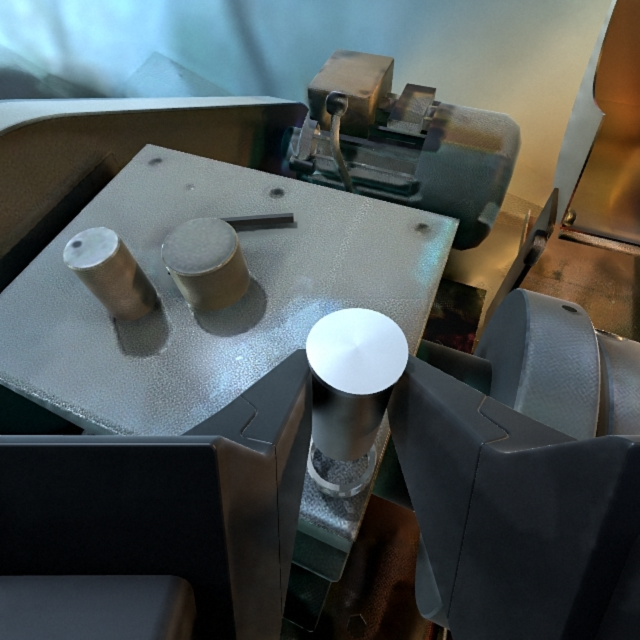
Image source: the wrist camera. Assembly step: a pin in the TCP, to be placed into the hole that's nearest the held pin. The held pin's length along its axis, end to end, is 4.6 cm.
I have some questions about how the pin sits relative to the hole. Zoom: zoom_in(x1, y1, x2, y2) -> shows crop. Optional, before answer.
zoom_in(250, 330, 450, 530)
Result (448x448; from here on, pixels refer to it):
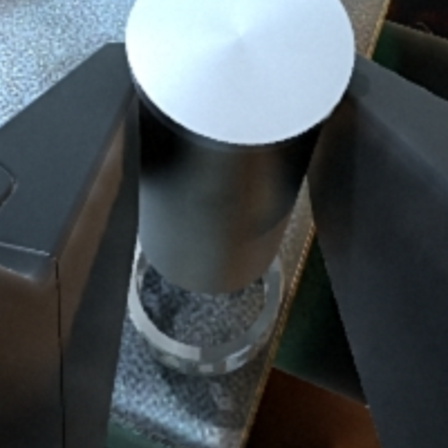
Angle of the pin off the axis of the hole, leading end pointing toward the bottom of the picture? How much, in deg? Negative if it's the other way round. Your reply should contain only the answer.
5
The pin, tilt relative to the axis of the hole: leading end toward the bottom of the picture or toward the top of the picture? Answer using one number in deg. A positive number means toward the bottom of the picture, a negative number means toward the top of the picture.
5
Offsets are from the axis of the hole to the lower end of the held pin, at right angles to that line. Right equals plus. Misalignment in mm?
1 mm
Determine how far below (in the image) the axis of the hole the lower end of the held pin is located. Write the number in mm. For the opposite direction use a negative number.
-2
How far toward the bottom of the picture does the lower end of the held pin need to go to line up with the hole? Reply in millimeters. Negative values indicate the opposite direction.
2
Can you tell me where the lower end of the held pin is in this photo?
(209, 221)
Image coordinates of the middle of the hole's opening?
(202, 276)
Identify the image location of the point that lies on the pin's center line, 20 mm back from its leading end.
(220, 156)
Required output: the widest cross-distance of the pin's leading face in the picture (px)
148
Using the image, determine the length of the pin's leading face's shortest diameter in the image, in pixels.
140
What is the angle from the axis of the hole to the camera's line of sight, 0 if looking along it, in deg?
13
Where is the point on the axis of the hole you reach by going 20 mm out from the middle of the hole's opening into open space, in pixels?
(200, 239)
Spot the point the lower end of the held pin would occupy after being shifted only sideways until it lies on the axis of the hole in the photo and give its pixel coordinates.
(200, 238)
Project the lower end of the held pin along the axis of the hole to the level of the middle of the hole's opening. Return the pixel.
(209, 260)
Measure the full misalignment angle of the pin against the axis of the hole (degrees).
6
